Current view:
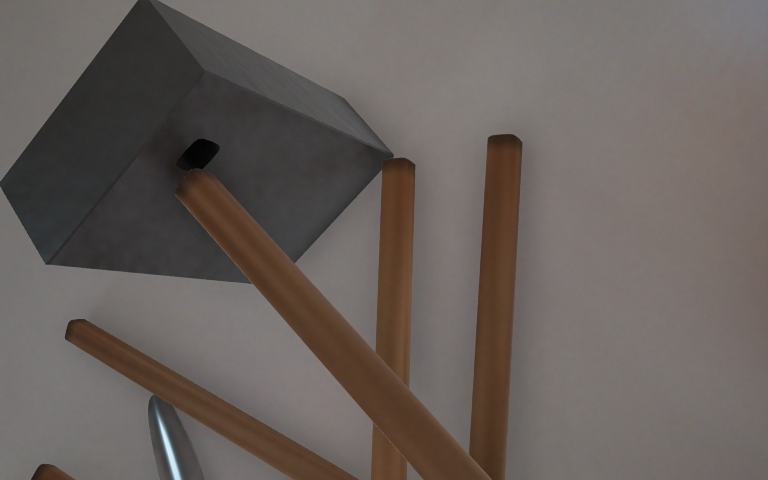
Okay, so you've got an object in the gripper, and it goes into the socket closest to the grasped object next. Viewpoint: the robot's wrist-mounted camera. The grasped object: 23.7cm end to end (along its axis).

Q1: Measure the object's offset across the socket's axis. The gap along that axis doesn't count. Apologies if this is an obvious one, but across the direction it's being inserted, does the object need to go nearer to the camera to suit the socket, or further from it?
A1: nearer
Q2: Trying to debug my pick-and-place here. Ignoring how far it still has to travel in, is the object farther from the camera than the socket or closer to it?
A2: Farther
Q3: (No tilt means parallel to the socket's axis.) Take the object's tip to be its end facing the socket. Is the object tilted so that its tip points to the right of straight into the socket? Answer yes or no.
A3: no
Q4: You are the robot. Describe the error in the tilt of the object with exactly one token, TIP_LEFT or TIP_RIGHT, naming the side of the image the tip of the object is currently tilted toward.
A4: TIP_LEFT
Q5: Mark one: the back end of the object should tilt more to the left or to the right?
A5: left
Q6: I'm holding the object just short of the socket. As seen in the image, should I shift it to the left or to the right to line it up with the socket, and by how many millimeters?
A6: To the right, 4.2 mm
